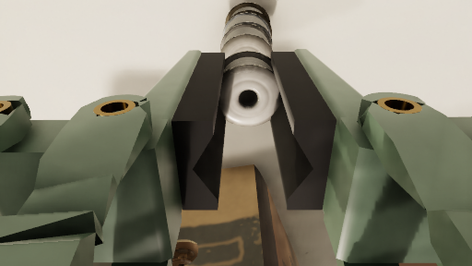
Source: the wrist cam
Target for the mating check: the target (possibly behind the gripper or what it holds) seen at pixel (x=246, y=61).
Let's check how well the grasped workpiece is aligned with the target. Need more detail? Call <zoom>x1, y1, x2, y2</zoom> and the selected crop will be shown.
<zoom>170, 0, 350, 180</zoom>
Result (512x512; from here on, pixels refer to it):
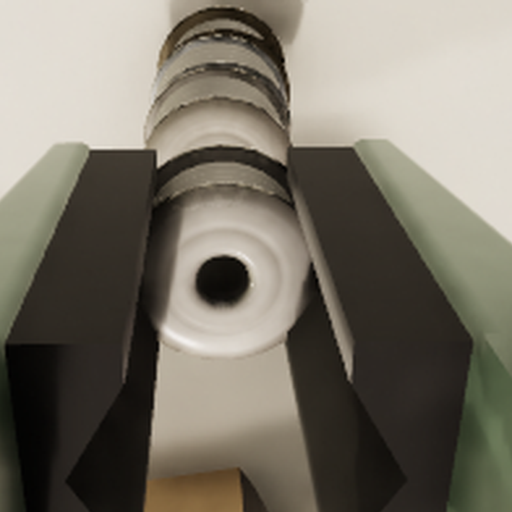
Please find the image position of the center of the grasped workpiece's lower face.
(221, 230)
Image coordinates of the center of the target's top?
(218, 175)
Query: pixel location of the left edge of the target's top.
(140, 179)
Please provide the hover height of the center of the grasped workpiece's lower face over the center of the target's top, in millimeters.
22 mm
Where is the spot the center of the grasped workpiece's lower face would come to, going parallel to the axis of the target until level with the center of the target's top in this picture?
(217, 147)
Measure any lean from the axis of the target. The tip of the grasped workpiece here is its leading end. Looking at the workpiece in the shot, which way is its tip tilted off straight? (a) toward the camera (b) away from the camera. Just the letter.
b
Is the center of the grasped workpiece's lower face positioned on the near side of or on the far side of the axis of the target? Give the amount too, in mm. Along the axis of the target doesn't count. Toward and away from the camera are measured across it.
Near side, 4 mm
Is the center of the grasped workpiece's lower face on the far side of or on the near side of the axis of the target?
Near side
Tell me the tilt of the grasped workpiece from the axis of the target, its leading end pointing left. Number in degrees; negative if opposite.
0
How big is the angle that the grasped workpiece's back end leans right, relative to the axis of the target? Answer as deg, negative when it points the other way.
0
